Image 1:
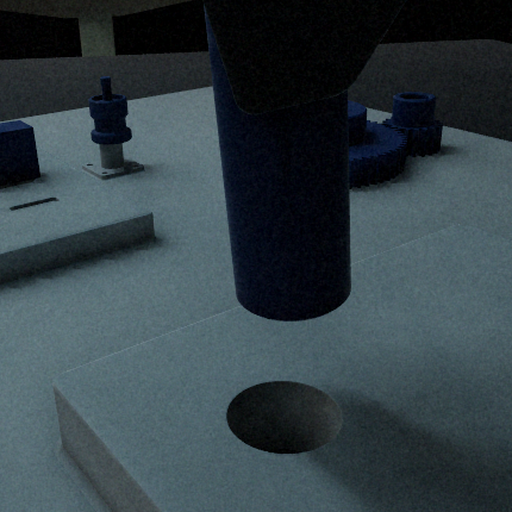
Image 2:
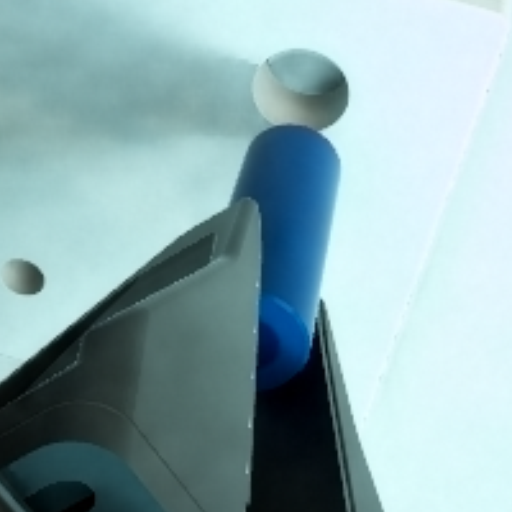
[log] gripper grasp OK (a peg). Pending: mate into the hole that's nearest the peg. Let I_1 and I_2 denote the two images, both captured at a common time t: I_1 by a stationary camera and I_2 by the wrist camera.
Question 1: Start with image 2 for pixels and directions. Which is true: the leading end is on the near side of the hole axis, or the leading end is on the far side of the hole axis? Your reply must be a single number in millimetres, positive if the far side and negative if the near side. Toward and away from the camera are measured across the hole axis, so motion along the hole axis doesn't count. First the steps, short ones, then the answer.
Image 2: leading end at (292,166), hole at (300,92)
Image 1: leading end at (293,290), hole at (284,414)
Let g be the gap along the axis, d the offset away from image 2's camera, and s the offset to the right in image 2
s ≈ 1.7 mm
In image 2 it looks 12.2 mm out along the axis: 0.51 g + 0.86 d - 0.01 s = 12.2
In image 1 it looks 16.9 mm out along the axis: 0.79 g + 0.41 d + 0.46 s = 16.9
Solving: g = 18.8 mm, d = 3.0 mm
=> 3.0
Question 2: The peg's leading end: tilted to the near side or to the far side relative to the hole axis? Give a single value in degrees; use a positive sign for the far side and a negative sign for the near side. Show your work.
Leading end at (292,166)
30 mm back along its center line: (267,263)
If it were straight, that would be at (265,280)
The difference has a component of 16.3 px to the near side
At about 5.44 px/mm, that's 16.3 / 5.44 = 3.0 mm
Its tail end leans asin(3.0 / 30) = 6° that way, so its leading end points to the far side
=> 6
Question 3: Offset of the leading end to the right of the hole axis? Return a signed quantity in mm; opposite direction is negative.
1.7
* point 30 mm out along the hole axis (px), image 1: (286,226)
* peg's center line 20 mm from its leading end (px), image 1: (284,156)
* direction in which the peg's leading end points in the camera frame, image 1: [0.10, 0.87, 0.48]
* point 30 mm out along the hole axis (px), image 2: (276,188)
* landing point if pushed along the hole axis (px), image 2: (307,108)
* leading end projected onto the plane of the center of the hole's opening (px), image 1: (291,400)
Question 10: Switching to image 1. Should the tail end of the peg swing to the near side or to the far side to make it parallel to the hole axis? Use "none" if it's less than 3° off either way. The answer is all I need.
far side
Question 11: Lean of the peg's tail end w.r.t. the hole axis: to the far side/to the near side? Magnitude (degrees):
near side, 4°
